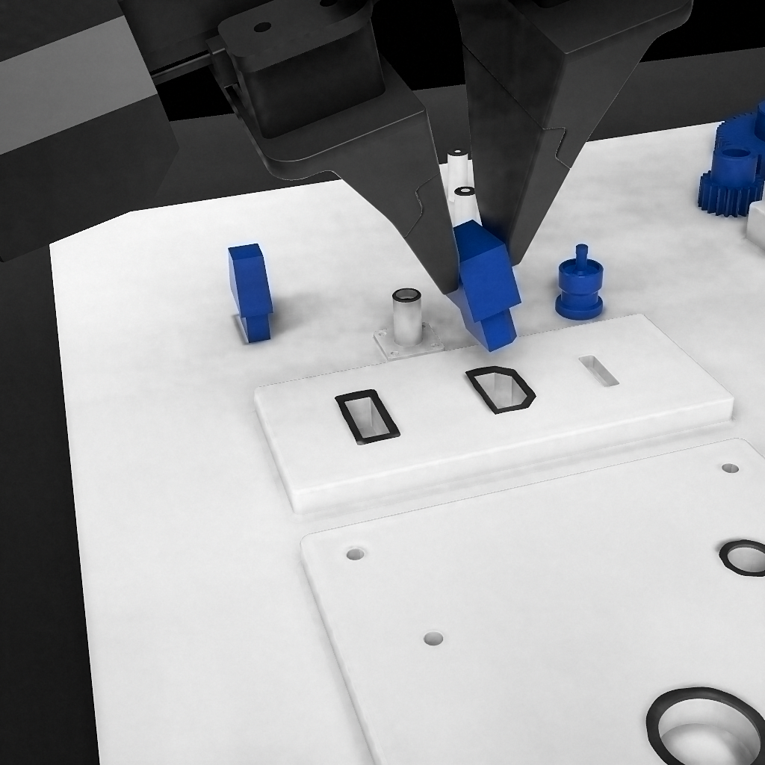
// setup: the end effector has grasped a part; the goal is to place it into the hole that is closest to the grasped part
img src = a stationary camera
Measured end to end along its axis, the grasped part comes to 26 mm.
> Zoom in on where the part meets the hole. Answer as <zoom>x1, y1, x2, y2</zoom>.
<zoom>300, 220, 630, 550</zoom>
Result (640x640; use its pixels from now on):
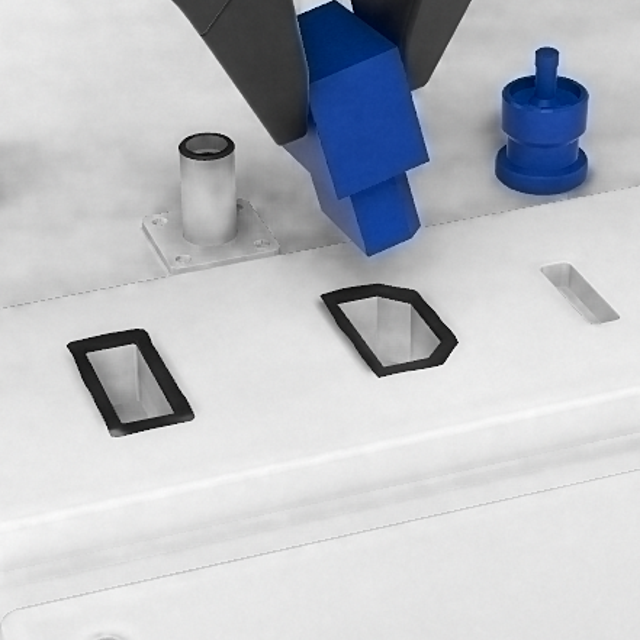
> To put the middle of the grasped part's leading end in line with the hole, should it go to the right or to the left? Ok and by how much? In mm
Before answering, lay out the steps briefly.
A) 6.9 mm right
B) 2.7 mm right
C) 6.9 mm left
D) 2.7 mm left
Lower end at [373, 220], hole at [392, 325]
Gap along the axis ≈ 21.0 mm
Pushed straight in, it lands at [372, 359]
Its miss has a component of 20.0 px to the left
Scale that way ≈ 7.5 px/mm
Offset = 20.0 / 7.5 = 2.7 mm
=> B
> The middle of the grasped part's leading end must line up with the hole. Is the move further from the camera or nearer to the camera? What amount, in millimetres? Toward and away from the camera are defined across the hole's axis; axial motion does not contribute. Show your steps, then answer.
Lower end at [373, 220], hole at [392, 325]
Gap along the axis ≈ 21.0 mm
Pushed straight in, it lands at [372, 359]
Its miss has a component of 34.0 px nearer to the camera
Scale that way ≈ 3.98 px/mm
Offset = 34.0 / 3.98 = 8.5 mm
=> Further, 8.5 mm
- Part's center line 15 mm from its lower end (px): [342, 118]
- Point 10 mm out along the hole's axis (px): [393, 261]
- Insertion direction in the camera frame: [0.05, 0.85, 0.52]
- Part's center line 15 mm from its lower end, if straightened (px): [373, 114]
